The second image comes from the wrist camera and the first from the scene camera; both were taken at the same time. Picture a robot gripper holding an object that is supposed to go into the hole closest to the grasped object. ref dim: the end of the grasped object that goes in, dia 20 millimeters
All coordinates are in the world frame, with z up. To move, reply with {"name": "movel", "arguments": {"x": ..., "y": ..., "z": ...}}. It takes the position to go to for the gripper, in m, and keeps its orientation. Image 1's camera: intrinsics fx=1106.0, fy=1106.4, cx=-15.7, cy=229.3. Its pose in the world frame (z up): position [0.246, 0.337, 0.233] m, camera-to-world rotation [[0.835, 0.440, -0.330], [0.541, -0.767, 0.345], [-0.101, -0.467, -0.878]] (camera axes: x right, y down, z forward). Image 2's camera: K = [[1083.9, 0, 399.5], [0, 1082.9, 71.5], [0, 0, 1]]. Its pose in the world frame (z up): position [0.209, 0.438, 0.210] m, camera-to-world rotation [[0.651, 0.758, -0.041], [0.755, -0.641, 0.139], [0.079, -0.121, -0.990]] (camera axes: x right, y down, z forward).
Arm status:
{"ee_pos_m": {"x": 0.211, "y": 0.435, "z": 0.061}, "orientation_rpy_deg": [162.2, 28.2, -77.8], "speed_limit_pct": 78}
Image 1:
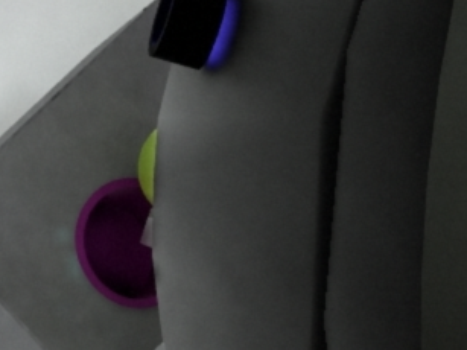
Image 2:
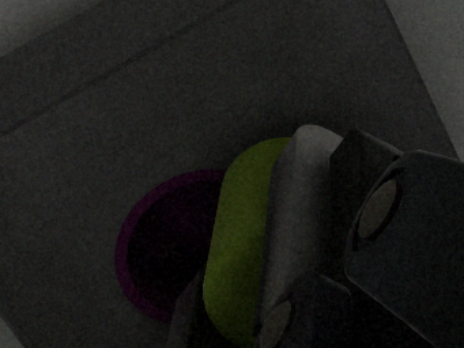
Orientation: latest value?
[162.2, 28.2, -77.8]
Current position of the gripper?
{"x": 0.211, "y": 0.435, "z": 0.061}
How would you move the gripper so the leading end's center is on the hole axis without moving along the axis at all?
{"name": "movel", "arguments": {"x": 0.212, "y": 0.420, "z": 0.060}}
